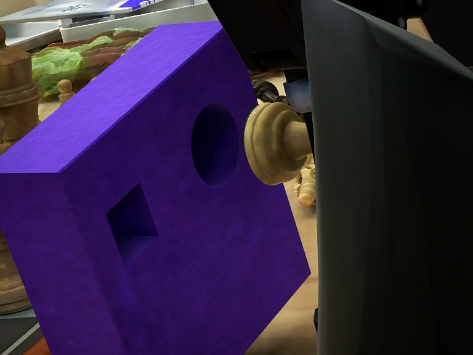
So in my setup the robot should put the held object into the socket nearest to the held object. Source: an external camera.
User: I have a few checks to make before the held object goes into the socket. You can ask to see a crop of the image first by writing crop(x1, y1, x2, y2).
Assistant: crop(160, 50, 330, 220)
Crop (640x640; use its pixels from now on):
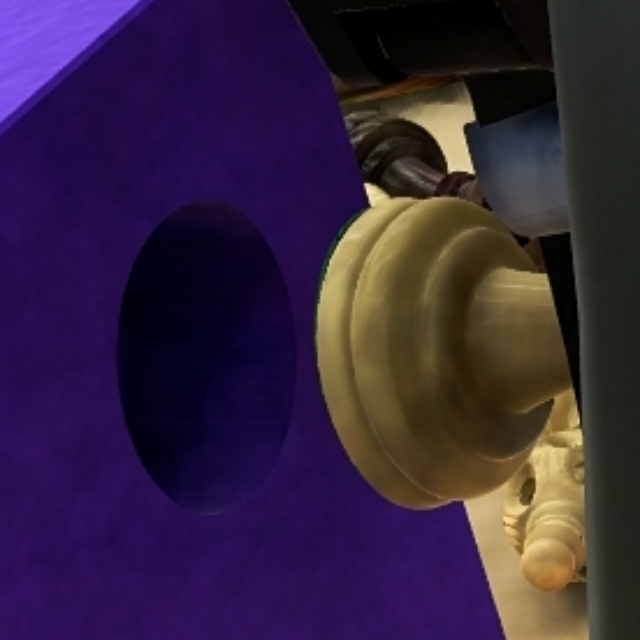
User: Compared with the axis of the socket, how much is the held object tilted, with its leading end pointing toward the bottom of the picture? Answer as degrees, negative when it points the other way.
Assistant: 5.0
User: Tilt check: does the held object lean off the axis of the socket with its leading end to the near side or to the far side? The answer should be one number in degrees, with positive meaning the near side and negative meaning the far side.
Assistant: -1.0
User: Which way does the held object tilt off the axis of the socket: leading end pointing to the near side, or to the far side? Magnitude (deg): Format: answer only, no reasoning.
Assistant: 1.0 degrees to the far side
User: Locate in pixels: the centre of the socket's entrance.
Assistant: x=208, y=356
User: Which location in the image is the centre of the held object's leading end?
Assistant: x=400, y=354
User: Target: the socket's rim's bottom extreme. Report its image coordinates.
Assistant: x=212, y=514
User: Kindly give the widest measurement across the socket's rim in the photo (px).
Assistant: 314
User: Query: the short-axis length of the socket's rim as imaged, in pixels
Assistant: 179
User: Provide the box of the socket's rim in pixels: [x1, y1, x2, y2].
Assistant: [116, 200, 296, 514]
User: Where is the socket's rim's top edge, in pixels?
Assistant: x=205, y=198
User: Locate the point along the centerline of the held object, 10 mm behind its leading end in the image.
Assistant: x=484, y=343
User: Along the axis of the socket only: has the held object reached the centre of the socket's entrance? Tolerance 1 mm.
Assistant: No
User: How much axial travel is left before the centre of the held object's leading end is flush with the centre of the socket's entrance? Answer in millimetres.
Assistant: 23.2 mm
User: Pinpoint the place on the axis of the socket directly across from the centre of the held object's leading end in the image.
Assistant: x=400, y=352
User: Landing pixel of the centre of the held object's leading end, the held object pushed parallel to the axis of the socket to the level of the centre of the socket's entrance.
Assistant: x=208, y=358
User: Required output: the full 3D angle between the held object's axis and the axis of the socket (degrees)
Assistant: 5.0
